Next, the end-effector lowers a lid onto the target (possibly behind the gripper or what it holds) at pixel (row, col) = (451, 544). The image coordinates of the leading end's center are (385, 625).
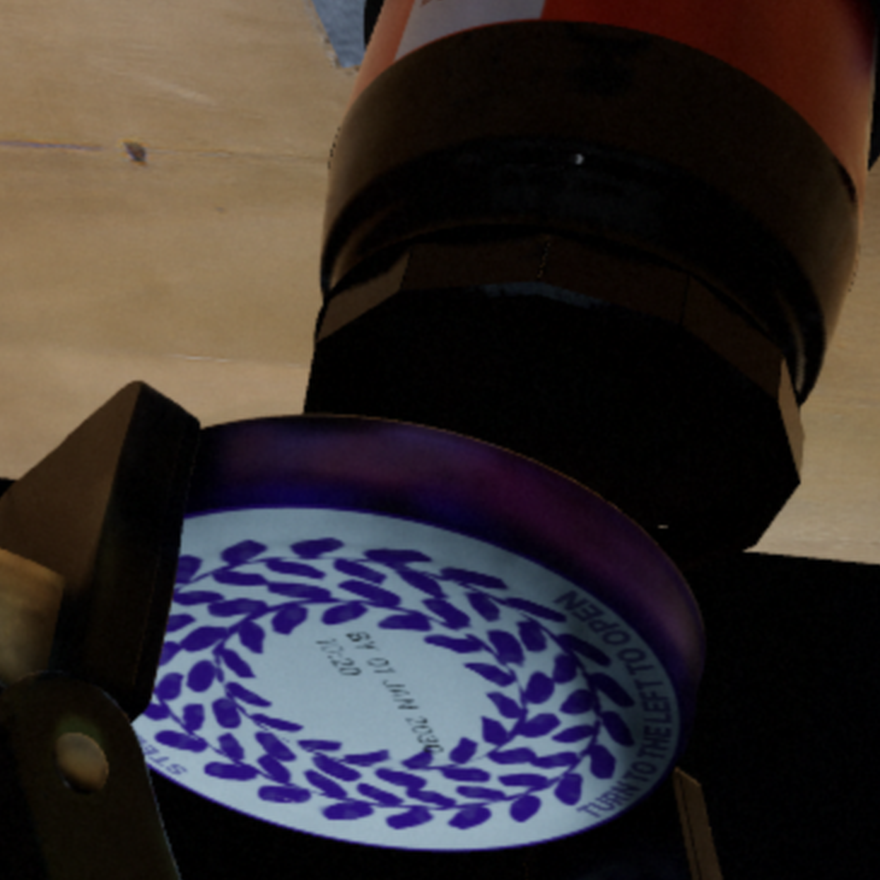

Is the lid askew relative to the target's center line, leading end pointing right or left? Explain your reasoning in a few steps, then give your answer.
Leading end at (385, 625)
10 mm back along its center line: (367, 709)
If it were straight, that would be at (361, 713)
The difference has a component of 4.8 px right
At about 9.98 px/mm, that's 4.8 / 9.98 = 0.5 mm
Its rear end leans asin(0.5 / 10) = 3° that way, so its leading end points left
Answer: left

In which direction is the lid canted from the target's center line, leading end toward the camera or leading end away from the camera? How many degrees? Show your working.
If it were straight, the lid would be seen about 64° from end-on
It's seen about 57° from end-on
Its rear end leans 64 - 57 = 7° toward the camera, so its leading end points away from the camera
Answer: away, 7 deg

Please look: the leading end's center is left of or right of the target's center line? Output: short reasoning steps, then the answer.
Leading end at (385, 625), target at (544, 451)
Gap along the axis ≈ 30.3 mm
Pushed straight on, it lands at (447, 397)
Its miss has a component of 107.4 px left
Scale that way ≈ 8.45 px/mm
Offset = 107.4 / 8.45 = 12.7 mm
Answer: left

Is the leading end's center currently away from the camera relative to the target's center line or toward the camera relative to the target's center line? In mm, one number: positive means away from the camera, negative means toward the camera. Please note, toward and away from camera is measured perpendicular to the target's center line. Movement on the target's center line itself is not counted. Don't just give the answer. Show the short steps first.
Leading end at (385, 625), target at (544, 451)
Gap along the axis ≈ 30.3 mm
Pushed straight on, it lands at (447, 397)
Its miss has a component of 28.6 px toward the camera
Scale that way ≈ 4.82 px/mm
Offset = 28.6 / 4.82 = 5.9 mm
Answer: -5.9
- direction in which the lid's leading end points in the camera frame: [0.11, -0.72, 0.68]
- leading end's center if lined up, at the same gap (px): (495, 677)
